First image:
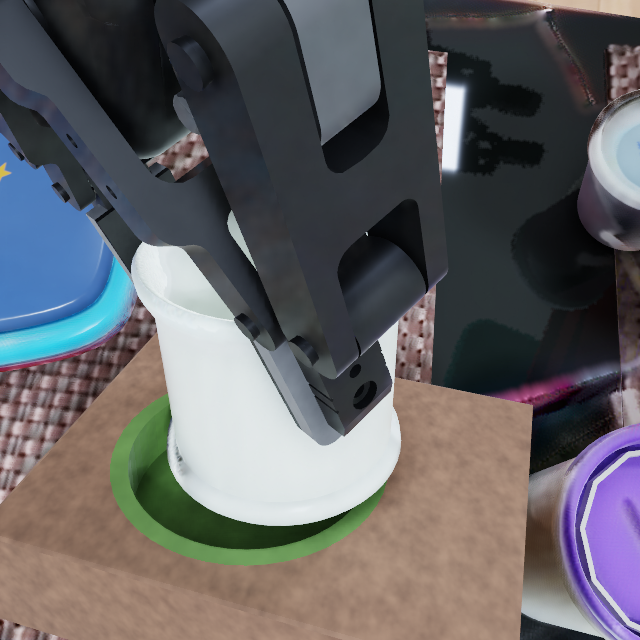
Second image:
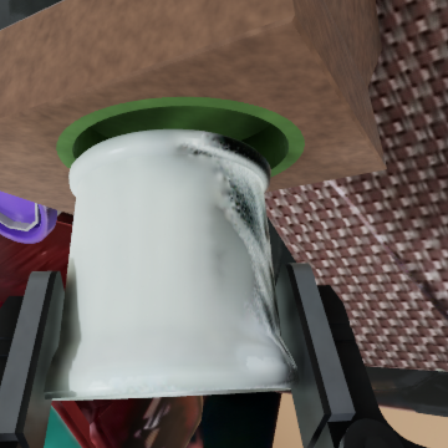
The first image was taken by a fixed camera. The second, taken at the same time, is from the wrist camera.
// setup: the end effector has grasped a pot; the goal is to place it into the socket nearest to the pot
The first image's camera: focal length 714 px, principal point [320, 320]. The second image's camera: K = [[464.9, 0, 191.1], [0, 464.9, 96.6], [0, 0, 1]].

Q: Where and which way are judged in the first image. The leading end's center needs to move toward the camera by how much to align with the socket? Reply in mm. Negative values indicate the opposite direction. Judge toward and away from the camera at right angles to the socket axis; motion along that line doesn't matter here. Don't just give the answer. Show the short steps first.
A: The first image: leading end at [284, 438], socket at [251, 453]
The second image: leading end at [170, 174], socket at [181, 156]
Let g be the gap along the axis, d the offset away from the first image's camera, and s the offset to the right in the first image
s ≈ 9.2 mm
In the first image it looks 4.0 mm out along the axis: 0.74 g + 0.68 d - 0.02 s = 4.0
In the second image it looks -3.5 mm across the axis (right is positive): 0.77 d - 0.64 s = -3.5
Solving: g = 2.8 mm, d = 3.1 mm
Answer: 3.1
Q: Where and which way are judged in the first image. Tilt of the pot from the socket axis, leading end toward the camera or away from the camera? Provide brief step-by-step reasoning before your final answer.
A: Leading end at [284, 438]
10 mm back along its center line: [283, 411]
If it were straight, that would be at [285, 411]
The difference has a component of 0.8 px toward the camera
At about 2.32 px/mm, that's 0.8 / 2.32 = 0.3 mm
Its back end leans asin(0.3 / 10) = 2° that way, so its leading end points away from the camera
Answer: Away
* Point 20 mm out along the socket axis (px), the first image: [250, 397]
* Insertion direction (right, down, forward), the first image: [-0.04, 0.85, 0.53]
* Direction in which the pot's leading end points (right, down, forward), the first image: [0.01, 0.83, 0.56]
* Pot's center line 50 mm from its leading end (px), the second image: [171, 345]
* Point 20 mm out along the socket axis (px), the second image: [181, 219]
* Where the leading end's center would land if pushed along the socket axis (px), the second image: [170, 167]
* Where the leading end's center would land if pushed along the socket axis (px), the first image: [284, 446]
